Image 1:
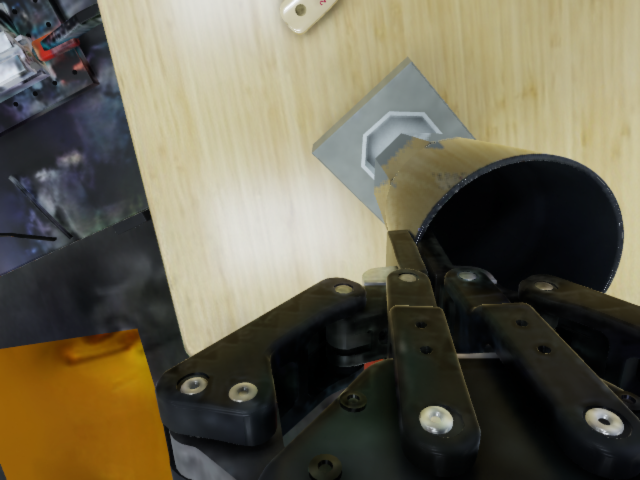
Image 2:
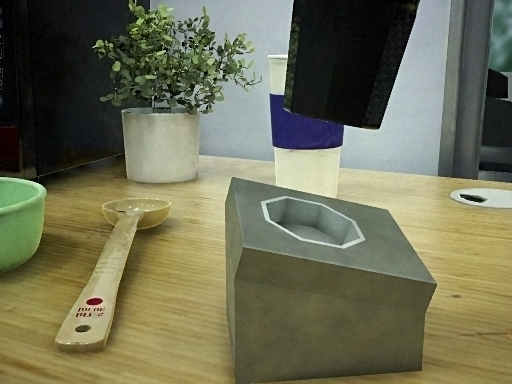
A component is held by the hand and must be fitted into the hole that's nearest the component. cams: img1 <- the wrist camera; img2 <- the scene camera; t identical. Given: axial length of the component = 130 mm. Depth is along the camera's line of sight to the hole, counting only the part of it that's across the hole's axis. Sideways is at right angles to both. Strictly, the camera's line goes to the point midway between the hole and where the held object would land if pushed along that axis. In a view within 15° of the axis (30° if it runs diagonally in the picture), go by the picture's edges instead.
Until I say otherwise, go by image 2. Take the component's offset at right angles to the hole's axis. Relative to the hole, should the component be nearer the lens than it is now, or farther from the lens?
Nearer

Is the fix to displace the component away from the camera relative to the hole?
No

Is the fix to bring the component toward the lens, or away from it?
Toward the lens, 3 mm.

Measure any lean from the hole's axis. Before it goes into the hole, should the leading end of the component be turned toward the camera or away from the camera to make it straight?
away

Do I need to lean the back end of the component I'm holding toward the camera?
Yes.

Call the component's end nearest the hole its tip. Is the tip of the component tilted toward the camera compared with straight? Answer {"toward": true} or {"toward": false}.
{"toward": true}

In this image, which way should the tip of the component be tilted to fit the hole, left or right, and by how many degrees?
Left, 5.1 degrees

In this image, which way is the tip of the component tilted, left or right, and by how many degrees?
Right, 5.1 degrees

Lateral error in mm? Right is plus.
-8 mm
